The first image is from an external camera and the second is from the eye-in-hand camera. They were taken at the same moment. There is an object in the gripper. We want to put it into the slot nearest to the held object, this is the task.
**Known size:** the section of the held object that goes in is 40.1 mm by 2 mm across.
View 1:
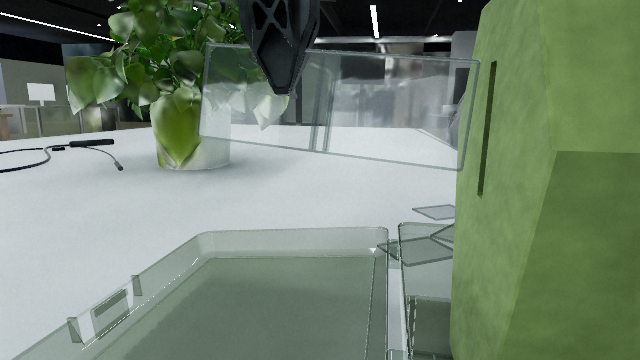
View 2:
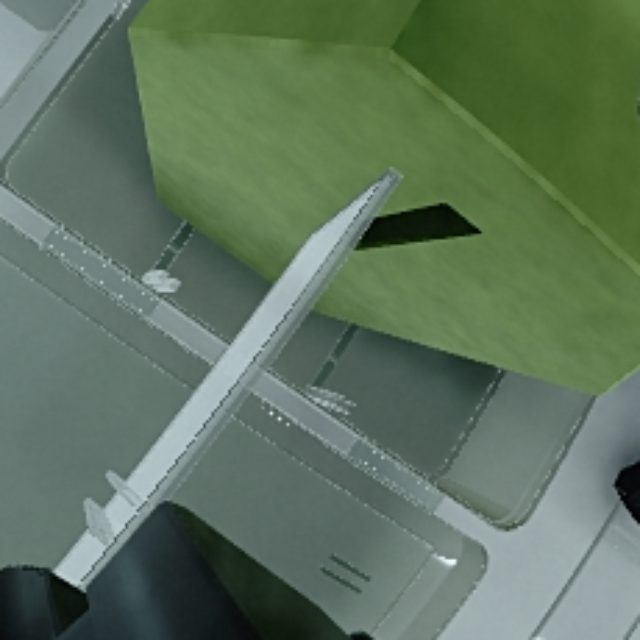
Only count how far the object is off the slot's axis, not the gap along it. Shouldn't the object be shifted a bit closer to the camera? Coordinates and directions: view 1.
Yes
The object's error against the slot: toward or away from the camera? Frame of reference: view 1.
Away
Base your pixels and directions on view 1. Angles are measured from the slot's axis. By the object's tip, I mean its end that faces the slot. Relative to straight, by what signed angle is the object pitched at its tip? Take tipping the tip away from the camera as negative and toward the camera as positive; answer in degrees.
+4.1°
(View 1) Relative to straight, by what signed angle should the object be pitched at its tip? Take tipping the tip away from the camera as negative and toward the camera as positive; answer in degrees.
-4.1°
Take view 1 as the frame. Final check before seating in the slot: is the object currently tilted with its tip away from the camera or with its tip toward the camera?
It is tilted with its tip 4.1° toward the camera.
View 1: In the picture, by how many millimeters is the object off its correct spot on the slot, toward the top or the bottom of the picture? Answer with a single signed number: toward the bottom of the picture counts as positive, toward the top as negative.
-5 mm
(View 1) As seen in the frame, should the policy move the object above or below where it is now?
Below
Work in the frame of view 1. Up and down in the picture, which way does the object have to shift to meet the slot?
Down
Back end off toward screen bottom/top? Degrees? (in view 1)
Toward screen top, 4.9°
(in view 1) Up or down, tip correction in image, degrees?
Up 4.9°
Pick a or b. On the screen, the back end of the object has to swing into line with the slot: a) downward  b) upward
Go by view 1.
a
